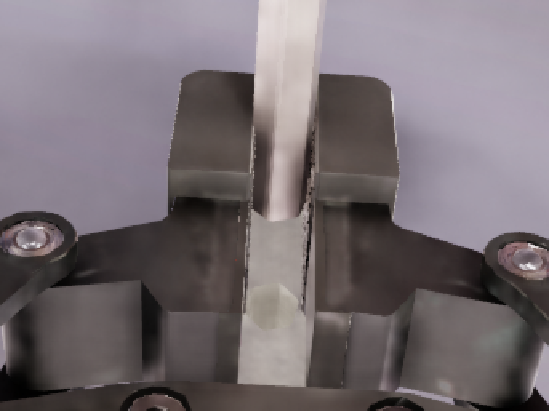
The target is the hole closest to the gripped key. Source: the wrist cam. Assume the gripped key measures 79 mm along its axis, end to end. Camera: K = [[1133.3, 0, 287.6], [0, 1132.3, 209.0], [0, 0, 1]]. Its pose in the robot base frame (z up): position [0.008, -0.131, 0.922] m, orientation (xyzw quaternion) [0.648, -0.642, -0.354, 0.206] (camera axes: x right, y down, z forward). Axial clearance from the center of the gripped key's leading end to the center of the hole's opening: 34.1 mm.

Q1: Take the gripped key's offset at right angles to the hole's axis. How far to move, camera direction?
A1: 4 mm away from the camera.
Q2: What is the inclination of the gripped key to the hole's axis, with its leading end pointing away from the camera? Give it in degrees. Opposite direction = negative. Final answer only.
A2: -15.9
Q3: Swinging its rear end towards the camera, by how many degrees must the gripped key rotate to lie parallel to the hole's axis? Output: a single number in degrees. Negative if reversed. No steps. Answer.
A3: 15.9
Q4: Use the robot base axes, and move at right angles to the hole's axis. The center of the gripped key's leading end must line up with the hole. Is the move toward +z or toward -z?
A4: -z
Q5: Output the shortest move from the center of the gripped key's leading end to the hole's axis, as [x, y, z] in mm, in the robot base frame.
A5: [0.9, 0.1, -3.8]
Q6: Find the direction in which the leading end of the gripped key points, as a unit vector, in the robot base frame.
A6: [-0.99, 0.13, 0.06]
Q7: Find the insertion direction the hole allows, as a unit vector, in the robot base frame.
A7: [-0.96, 0.16, -0.21]
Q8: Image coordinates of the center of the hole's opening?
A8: (271, 306)
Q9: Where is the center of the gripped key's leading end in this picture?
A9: (277, 204)
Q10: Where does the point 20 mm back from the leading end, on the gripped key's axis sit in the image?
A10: (289, 48)
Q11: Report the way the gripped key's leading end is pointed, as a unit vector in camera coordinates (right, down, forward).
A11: [-0.06, 0.71, 0.70]
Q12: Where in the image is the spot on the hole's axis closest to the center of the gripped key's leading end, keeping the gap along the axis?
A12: (282, 172)
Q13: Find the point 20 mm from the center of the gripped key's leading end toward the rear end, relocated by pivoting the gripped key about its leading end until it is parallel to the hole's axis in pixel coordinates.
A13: (286, 92)
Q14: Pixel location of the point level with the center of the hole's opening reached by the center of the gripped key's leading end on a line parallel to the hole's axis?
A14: (266, 333)
